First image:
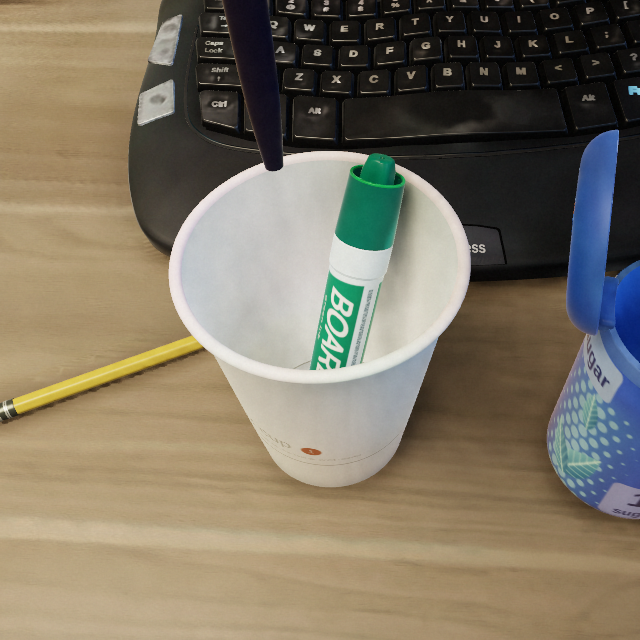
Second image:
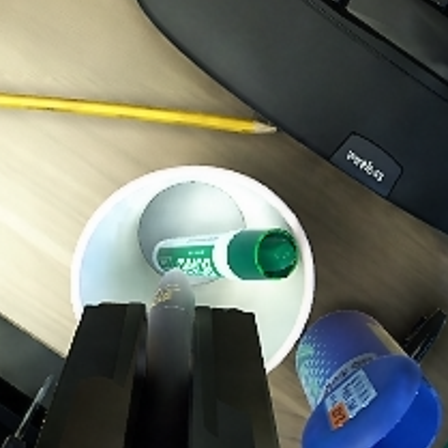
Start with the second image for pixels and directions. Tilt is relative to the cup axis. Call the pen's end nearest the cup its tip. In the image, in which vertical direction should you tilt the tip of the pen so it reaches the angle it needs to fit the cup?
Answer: Up
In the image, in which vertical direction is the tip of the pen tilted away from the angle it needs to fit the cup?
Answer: Down
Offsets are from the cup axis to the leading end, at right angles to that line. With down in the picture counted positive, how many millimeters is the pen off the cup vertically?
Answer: -12 mm
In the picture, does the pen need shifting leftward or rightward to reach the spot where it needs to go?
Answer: It needs shifting rightward.
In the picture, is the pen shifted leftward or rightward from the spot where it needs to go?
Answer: It's shifted leftward.
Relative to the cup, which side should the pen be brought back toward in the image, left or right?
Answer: Right
